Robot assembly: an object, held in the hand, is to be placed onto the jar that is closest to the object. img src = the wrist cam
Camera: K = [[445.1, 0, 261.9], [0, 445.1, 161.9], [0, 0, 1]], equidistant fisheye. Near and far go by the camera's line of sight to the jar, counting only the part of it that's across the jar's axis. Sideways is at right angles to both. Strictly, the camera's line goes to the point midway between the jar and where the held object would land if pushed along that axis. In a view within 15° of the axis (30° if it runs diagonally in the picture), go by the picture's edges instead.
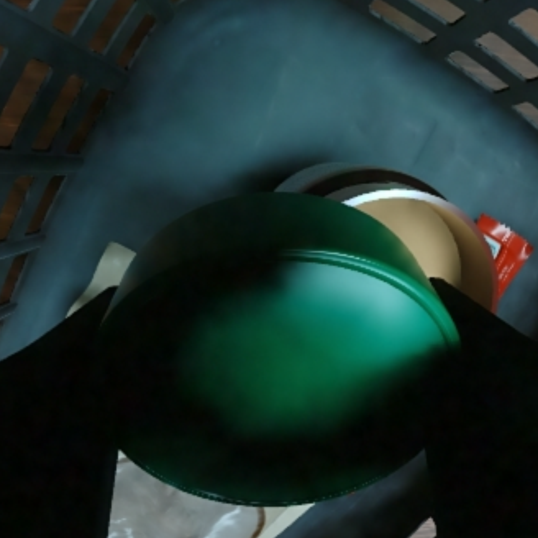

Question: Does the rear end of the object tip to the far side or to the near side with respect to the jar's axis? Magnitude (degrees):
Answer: far side, 13 degrees
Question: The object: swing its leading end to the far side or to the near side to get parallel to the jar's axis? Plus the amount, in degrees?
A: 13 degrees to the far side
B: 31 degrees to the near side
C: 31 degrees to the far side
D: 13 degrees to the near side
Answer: A
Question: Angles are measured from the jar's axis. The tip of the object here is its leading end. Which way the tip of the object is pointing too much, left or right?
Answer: It points too much to the right.
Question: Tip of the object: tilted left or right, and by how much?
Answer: Right by 5°
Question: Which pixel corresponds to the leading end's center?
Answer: (273,343)
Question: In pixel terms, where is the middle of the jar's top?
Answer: (390,313)
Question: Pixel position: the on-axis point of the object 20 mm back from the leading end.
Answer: (277,413)
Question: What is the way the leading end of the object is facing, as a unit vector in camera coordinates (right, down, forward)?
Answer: [-0.01, -0.27, 0.96]
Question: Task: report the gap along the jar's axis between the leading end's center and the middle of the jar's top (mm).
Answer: 10.4 mm
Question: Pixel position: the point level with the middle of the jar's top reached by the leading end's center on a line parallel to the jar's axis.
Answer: (272,324)
